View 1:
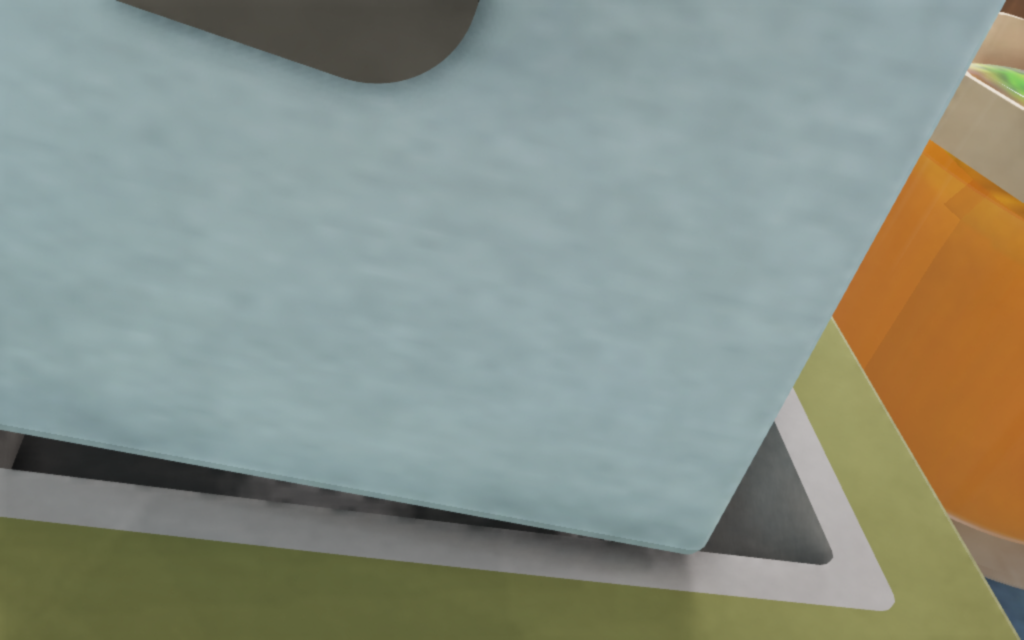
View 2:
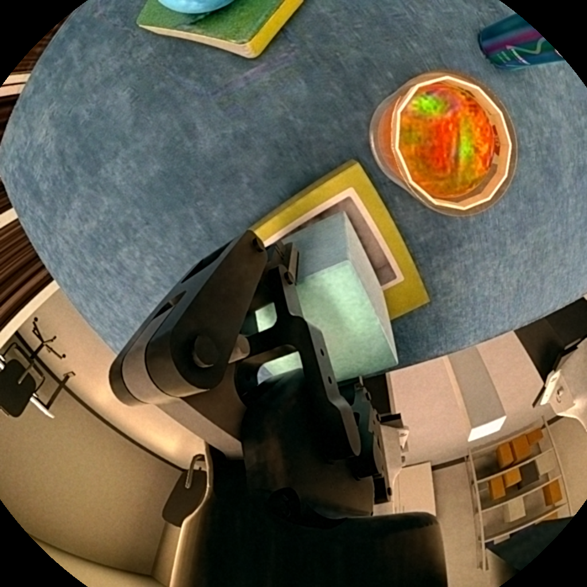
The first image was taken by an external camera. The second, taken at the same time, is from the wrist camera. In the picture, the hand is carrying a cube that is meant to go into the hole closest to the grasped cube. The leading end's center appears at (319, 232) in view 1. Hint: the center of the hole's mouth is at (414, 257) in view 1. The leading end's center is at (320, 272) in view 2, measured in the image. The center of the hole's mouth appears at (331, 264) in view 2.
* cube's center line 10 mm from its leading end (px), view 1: (334, 147)
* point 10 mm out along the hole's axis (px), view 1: (435, 177)
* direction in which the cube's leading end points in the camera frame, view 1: [-0.26, 0.78, 0.57]
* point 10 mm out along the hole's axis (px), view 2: (331, 270)
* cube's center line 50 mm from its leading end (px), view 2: (316, 318)
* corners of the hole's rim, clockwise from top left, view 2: (260, 251), (349, 194), (397, 278), (316, 317)
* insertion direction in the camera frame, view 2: [0.12, -0.57, 0.81]
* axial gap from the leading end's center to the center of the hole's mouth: 1.6 mm
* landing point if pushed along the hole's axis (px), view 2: (320, 271)
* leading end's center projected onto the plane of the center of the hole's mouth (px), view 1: (316, 245)
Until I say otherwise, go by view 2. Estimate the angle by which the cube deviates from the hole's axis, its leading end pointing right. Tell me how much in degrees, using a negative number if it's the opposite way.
1
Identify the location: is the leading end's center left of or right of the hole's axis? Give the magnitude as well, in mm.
left, 8.0 mm
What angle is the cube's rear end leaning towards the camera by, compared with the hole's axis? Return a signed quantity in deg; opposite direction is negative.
0
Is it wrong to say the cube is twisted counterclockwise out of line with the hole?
Yes
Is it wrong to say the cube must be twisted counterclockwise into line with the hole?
No
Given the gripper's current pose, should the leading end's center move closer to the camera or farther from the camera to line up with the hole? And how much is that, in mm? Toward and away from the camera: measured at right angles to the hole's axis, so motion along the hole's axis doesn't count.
closer, 6.5 mm
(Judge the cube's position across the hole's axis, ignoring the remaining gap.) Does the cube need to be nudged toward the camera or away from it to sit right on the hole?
Toward it
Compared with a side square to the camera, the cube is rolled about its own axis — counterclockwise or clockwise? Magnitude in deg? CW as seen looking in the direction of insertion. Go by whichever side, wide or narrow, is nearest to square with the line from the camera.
counterclockwise, 32 deg
